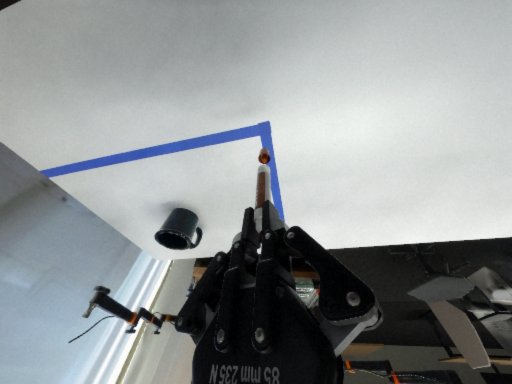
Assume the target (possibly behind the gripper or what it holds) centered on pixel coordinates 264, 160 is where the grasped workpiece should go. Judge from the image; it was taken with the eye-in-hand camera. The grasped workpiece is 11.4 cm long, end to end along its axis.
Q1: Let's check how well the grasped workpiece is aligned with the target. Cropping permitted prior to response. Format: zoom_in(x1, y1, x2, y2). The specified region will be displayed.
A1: zoom_in(220, 110, 320, 210)
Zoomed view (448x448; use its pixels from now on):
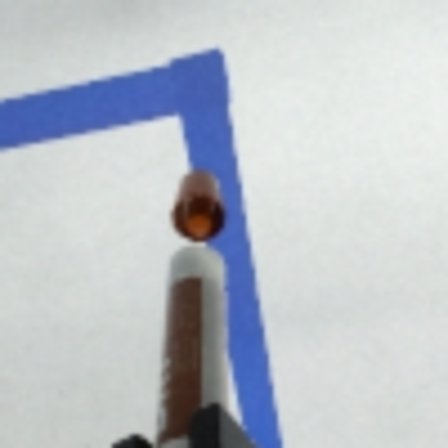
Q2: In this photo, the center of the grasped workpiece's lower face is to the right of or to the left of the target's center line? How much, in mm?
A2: 0.3 mm left
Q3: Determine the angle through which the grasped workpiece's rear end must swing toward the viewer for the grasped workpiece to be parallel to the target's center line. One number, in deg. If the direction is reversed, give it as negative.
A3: -0.7
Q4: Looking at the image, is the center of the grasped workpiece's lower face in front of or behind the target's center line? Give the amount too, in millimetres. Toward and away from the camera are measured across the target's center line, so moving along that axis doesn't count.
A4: 1.9 mm in front
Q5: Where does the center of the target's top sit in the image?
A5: [198, 226]
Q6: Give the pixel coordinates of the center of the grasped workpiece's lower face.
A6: [196, 268]
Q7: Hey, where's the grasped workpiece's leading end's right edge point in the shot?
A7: [225, 268]
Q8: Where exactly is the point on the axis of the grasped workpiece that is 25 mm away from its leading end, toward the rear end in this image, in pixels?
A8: [195, 316]
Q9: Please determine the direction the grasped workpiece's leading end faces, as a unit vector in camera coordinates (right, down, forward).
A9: [0.05, -0.65, 0.76]
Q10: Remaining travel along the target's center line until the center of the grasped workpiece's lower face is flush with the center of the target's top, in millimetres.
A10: Unclear at this size: probably 15 to 42 mm. A closer look would settle it.
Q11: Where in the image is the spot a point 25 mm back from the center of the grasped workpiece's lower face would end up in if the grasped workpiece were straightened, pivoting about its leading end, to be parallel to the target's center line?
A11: [195, 317]
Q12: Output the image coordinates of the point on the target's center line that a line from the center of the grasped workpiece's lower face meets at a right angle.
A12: [197, 273]
